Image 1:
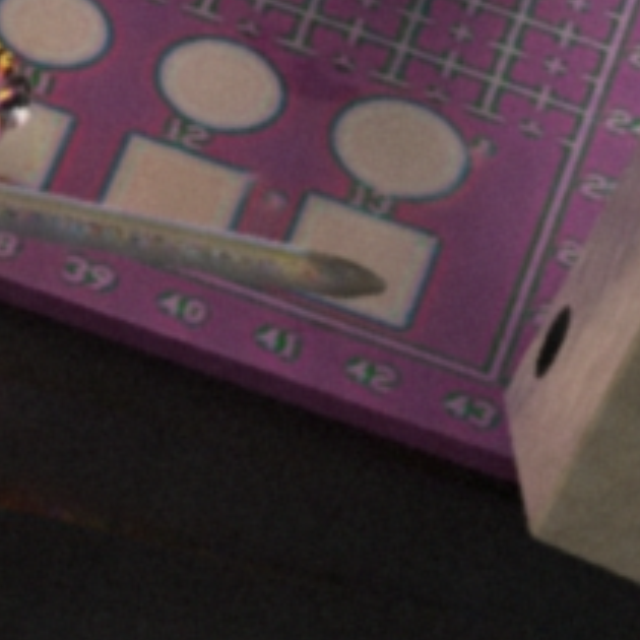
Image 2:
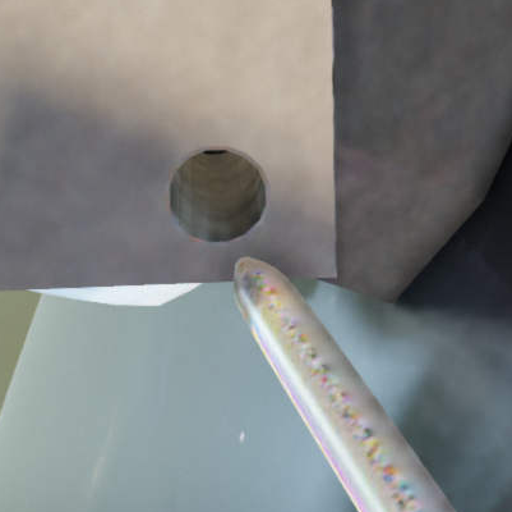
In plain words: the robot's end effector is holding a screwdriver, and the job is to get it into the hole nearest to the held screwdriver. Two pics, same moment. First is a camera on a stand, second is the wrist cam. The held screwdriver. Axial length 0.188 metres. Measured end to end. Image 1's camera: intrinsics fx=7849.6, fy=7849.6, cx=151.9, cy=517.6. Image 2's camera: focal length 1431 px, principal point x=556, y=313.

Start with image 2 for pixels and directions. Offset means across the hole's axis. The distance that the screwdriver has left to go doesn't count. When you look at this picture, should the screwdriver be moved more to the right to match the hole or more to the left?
left
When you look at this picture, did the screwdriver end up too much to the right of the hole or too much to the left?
right
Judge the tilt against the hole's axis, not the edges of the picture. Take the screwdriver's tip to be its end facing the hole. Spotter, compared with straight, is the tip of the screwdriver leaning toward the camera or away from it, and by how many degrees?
Toward the camera, 11°
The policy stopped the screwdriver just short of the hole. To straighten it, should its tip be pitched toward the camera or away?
Its tip should be pitched away from the camera.
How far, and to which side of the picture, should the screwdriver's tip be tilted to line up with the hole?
15° to the right
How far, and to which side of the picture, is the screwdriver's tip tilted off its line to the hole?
15° to the left
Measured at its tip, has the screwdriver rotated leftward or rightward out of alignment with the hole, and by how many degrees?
Leftward, 15°
